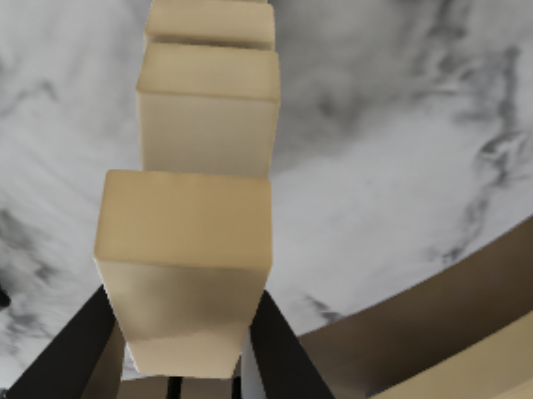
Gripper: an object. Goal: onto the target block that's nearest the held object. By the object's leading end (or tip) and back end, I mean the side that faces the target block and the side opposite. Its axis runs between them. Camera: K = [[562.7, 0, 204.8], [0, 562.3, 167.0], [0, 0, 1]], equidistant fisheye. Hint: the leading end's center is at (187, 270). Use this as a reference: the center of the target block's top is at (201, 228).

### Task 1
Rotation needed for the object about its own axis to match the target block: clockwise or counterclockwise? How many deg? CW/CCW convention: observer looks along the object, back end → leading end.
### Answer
0.4 deg counterclockwise
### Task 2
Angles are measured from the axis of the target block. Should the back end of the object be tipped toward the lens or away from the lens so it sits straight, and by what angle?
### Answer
Toward the lens, 10.9°
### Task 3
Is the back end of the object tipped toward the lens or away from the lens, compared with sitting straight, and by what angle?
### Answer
Away from the lens, 10.9°
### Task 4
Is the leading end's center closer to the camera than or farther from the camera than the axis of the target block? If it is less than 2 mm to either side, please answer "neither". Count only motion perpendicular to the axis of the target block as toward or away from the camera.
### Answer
closer
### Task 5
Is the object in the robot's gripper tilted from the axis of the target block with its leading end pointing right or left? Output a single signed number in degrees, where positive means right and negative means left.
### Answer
-1.8
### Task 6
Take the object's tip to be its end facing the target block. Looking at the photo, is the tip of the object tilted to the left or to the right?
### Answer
To the left.
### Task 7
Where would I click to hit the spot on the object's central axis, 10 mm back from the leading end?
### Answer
(184, 318)
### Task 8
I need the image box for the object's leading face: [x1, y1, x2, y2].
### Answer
[105, 165, 272, 325]
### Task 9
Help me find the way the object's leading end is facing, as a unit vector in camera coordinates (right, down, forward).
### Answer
[0.05, -0.84, 0.54]
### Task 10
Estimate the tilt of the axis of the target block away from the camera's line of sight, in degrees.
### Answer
52.6
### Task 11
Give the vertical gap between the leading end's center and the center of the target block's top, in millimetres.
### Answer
12.9
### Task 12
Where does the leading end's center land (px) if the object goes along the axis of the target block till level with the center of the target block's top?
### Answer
(192, 219)
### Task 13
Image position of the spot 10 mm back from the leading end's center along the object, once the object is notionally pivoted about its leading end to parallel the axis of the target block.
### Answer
(183, 314)
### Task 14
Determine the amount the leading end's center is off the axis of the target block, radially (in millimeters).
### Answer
3.4
